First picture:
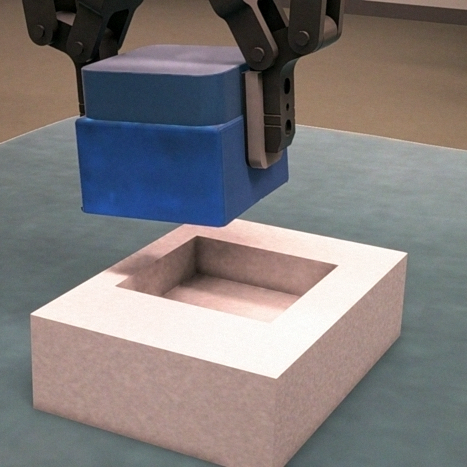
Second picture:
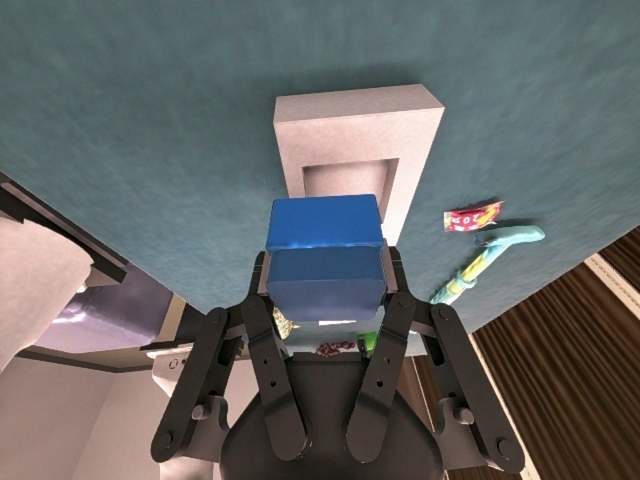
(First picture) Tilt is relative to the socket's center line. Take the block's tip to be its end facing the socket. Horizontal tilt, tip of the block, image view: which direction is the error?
Right
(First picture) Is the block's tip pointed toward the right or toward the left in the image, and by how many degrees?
Toward the right, 4.4°
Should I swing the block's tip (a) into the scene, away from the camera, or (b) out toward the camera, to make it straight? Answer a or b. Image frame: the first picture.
a
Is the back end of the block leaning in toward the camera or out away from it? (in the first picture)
away
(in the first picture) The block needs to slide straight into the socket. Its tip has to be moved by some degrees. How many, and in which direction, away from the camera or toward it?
1.5 degrees, away from the camera.
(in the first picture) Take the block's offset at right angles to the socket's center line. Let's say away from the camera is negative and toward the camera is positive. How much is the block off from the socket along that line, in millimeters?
-10 mm
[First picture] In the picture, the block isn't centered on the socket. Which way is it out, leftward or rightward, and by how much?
Leftward, 18 mm
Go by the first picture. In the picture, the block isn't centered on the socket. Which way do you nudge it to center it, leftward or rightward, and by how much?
Rightward, 18 mm
